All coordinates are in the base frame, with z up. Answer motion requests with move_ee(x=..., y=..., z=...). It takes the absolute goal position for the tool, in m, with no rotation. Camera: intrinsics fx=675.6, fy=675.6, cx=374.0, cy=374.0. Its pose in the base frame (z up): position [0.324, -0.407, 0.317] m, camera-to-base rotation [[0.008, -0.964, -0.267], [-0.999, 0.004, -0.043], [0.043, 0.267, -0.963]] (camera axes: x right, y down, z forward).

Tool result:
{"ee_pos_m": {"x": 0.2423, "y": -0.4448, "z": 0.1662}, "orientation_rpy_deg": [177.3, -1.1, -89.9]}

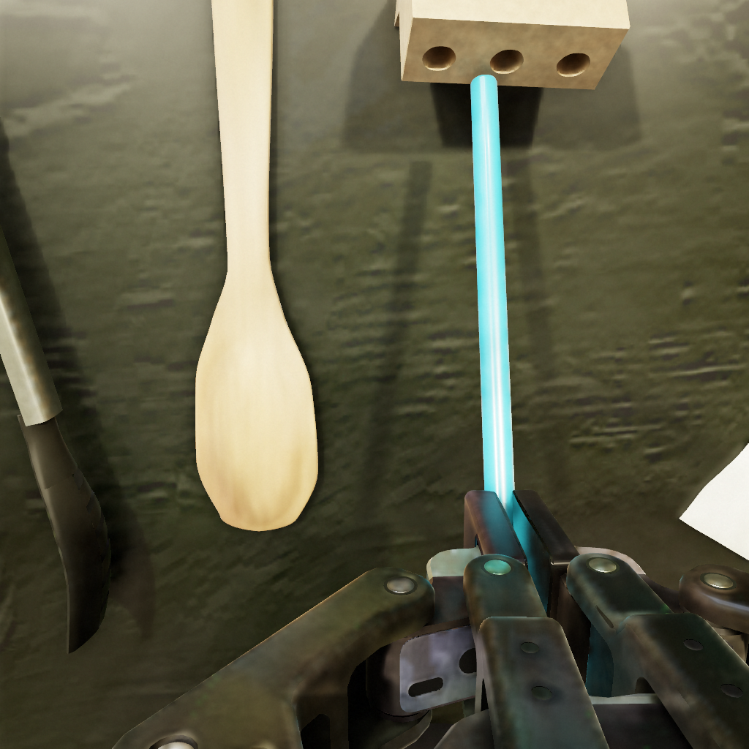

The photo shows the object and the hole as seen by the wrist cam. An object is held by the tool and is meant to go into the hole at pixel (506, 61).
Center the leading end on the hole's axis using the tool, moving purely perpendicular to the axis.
move_ee(x=0.2448, y=-0.4503, z=0.1702)
